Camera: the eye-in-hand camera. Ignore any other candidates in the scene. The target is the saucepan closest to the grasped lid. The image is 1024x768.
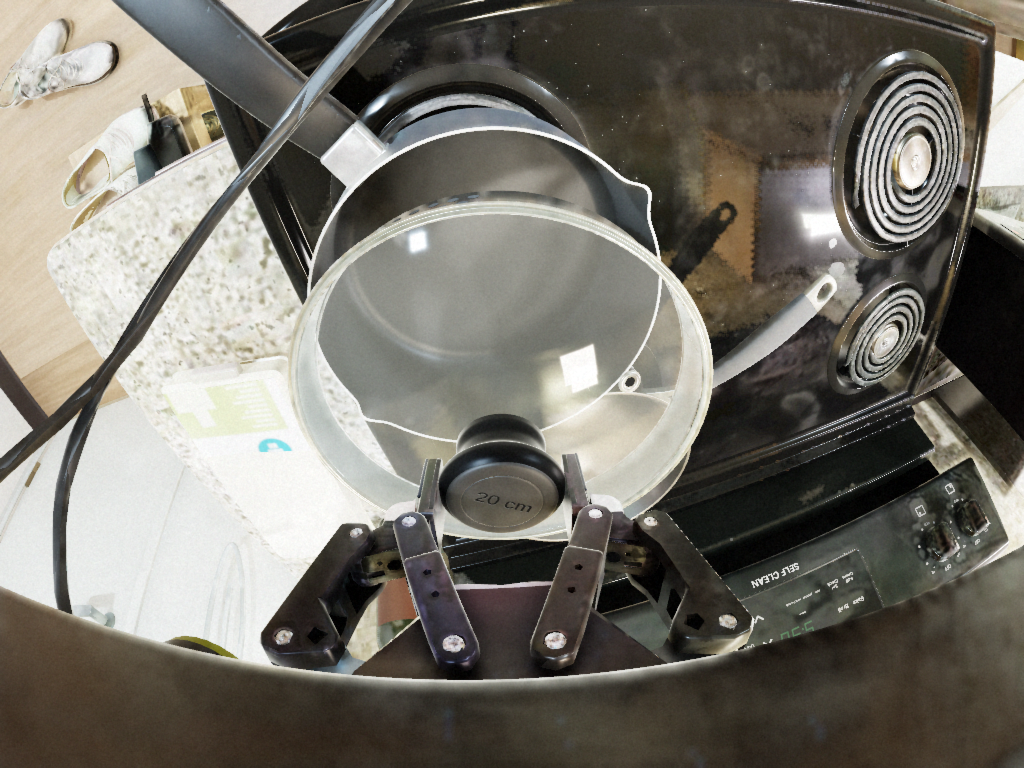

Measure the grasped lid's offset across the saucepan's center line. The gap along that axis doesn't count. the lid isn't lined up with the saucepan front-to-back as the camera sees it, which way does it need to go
forward, toward the camera
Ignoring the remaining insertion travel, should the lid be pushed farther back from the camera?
No.
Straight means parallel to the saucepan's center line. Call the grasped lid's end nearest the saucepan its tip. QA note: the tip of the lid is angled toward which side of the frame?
Right
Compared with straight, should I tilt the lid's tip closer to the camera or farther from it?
Closer to the camera.
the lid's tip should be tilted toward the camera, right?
yes
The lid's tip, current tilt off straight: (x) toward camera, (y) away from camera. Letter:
y
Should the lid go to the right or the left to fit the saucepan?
It should go to the right.
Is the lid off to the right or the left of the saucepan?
It's off to the left.
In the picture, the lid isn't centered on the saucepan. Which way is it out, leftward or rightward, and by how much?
Leftward, 3.7 mm
